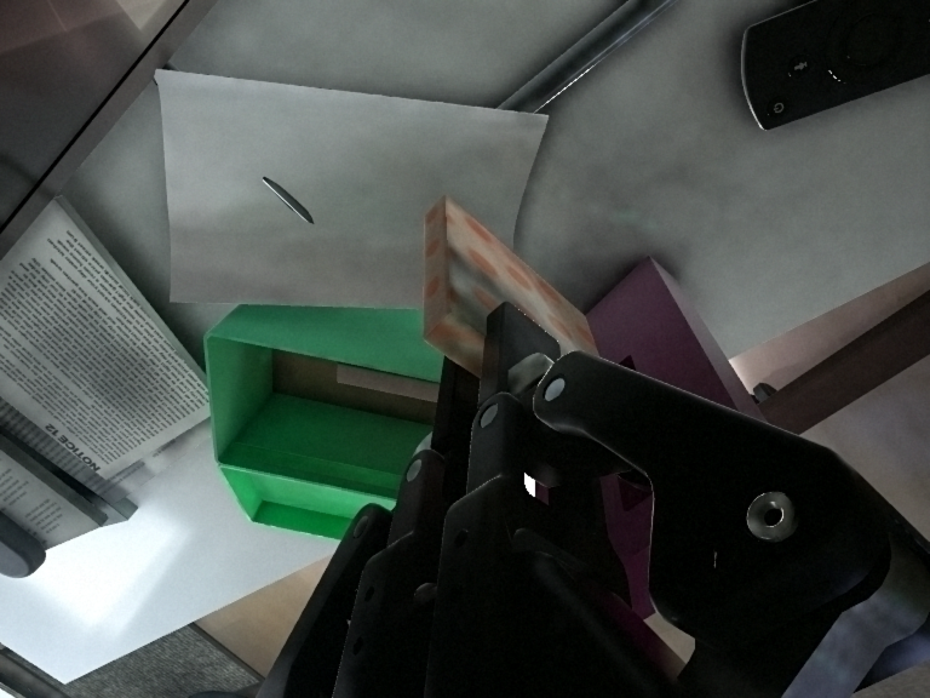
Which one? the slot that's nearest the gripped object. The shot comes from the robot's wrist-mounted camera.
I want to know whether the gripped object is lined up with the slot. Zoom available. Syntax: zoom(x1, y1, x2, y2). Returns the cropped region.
zoom(260, 30, 760, 530)
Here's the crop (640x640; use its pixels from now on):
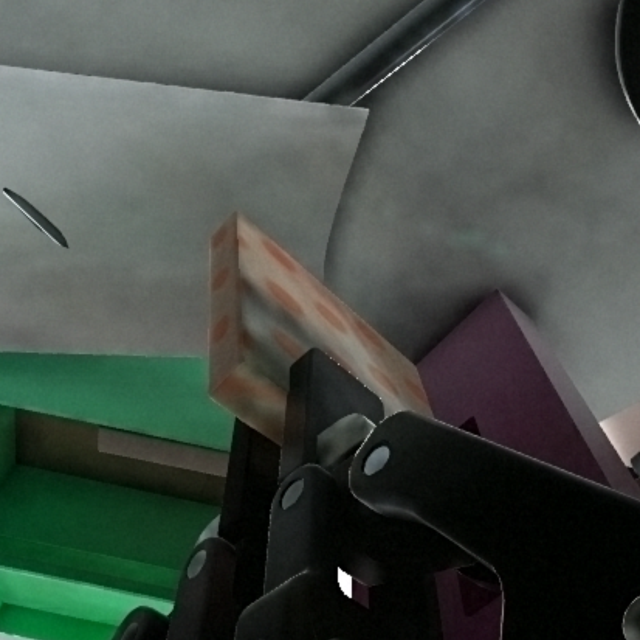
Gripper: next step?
Tilt the gripped object's back end 3° up in the image and 14° away from the camera, pivoting on its leading end. Turn it 4° counterclockwise, as seen from its back end. Move the gripped object 2.8 mm down in the image and 13.8 mm toward the camera. Then push it straight in.
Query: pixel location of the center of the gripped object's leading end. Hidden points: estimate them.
[427, 452]
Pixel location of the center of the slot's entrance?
[470, 501]
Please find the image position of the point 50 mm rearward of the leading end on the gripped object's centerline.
[293, 358]
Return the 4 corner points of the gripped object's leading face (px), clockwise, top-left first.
[388, 389], [417, 365], [479, 537], [439, 563]
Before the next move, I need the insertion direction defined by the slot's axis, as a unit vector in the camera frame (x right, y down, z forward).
[0.77, 0.60, 0.22]
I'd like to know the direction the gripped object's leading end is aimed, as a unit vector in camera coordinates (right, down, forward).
[0.75, 0.49, 0.45]
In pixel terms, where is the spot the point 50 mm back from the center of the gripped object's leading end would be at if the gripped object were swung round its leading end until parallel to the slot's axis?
[288, 339]
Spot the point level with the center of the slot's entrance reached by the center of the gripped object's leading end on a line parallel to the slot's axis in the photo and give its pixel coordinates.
[457, 477]
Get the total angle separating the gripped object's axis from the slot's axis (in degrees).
15°
